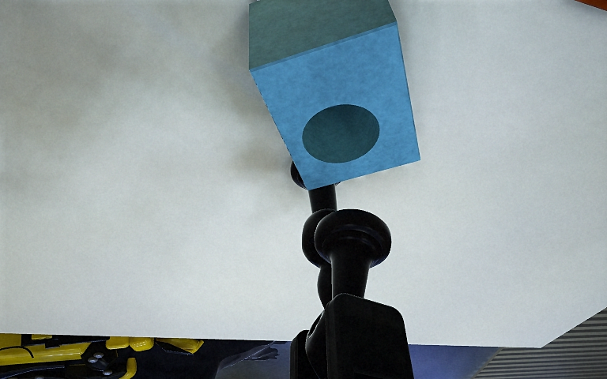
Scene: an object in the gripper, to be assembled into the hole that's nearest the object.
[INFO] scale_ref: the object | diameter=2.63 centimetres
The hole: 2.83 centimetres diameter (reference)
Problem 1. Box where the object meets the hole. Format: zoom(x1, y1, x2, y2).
zoom(120, 10, 450, 340)
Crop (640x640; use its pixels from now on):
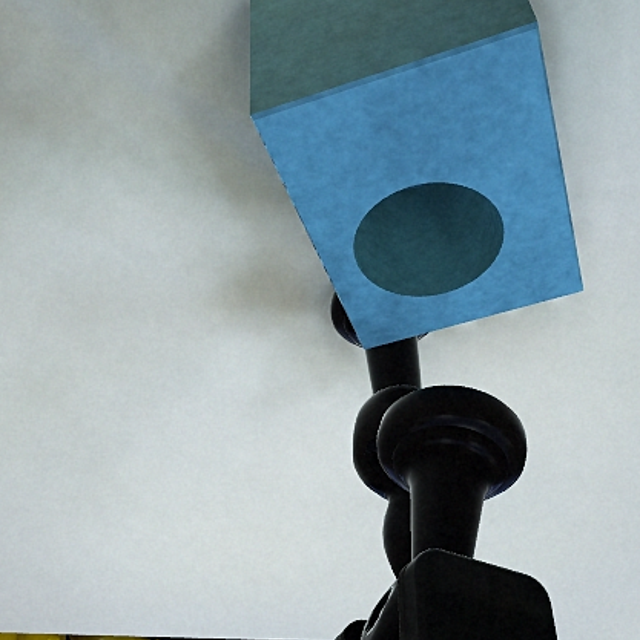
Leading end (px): (452, 434)
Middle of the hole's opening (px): (428, 243)
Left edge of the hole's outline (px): (354, 258)
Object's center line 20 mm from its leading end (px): (444, 525)
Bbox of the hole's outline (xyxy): [353, 182, 503, 296]
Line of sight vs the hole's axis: 43 degrees
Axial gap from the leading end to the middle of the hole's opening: 31.6 mm
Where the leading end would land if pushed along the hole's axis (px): (428, 307)

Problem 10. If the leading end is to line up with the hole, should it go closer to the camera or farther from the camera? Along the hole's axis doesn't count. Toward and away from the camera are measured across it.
Closer

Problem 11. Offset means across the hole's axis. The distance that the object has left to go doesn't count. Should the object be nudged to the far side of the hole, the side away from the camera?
No

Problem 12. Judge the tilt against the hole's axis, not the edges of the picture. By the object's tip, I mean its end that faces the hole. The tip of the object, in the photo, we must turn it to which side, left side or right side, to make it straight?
left

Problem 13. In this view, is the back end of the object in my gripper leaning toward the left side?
Yes

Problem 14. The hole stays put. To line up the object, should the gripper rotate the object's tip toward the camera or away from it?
Rotate the tip 9° toward the camera.

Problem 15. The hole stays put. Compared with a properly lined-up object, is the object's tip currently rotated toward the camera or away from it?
The tip is rotated 9° away from the camera.
